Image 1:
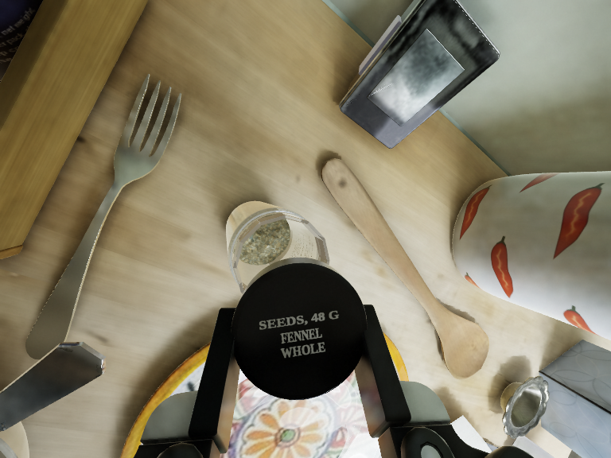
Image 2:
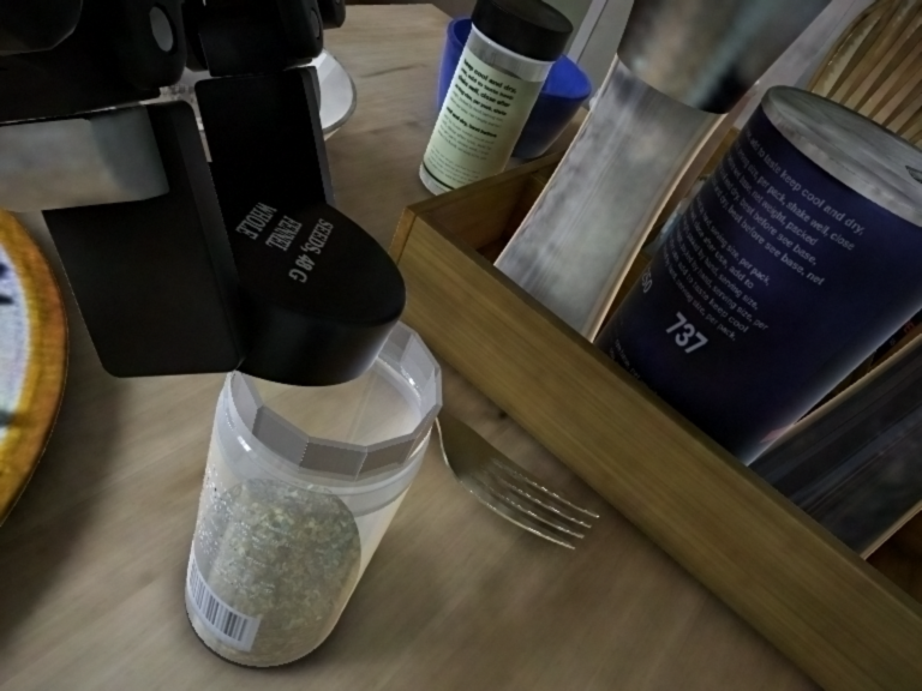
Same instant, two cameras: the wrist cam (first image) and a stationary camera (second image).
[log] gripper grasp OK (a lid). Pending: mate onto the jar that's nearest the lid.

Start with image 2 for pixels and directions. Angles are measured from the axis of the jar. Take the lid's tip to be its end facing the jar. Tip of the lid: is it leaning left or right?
Left.
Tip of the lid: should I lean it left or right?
Right.
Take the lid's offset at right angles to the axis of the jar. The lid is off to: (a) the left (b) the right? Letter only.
a
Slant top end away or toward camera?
toward
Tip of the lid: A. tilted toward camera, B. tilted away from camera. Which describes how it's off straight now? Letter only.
A
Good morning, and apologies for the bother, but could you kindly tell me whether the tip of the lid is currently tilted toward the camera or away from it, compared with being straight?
Toward
